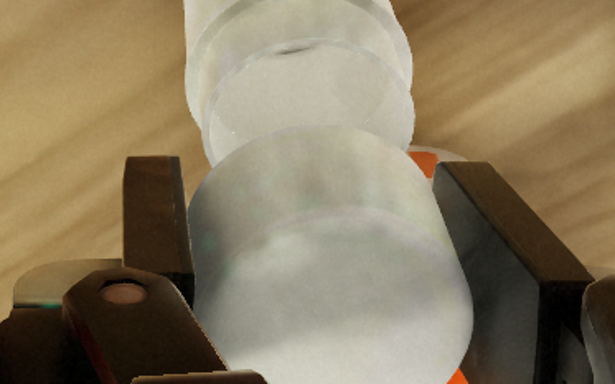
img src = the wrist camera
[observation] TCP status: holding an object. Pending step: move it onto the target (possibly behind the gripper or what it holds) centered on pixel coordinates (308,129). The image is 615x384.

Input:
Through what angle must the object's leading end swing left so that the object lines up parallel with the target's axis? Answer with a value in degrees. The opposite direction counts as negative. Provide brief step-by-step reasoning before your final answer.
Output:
Leading end at (309, 231)
20 mm back along its center line: (336, 337)
If it were straight, that would be at (331, 347)
The difference has a component of 6.4 px right
At about 8.78 px/mm, that's 6.4 / 8.78 = 0.7 mm
Its rear end leans asin(0.7 / 20) = 2° that way, so its leading end points left
Answer: -2
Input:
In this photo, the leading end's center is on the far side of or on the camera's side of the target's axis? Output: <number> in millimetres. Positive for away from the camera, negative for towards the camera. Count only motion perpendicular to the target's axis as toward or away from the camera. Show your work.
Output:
Leading end at (309, 231), target at (308, 129)
Gap along the axis ≈ 18.1 mm
Pushed straight on, it lands at (292, 146)
Its miss has a component of 13.2 px away from the camera
Scale that way ≈ 5.68 px/mm
Offset = 13.2 / 5.68 = 2.3 mm
Answer: 2.3
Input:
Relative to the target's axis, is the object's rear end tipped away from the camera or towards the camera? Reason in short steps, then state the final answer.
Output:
If it were straight, the object would be seen about 42° from end-on
It's seen about 38° from end-on
Its rear end leans 42 - 38 = 4° towards the camera, so its leading end points away from the camera
Answer: towards
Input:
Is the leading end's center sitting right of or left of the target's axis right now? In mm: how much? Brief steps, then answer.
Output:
Leading end at (309, 231), target at (308, 129)
Gap along the axis ≈ 18.1 mm
Pushed straight on, it lands at (292, 146)
Its miss has a component of 18.8 px left
Scale that way ≈ 7.22 px/mm
Offset = 18.8 / 7.22 = 2.6 mm
Answer: left, 2.6 mm
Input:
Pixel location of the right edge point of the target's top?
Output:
(416, 109)
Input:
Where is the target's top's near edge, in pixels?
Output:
(290, 42)
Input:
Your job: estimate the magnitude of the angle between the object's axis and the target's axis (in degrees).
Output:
4 degrees
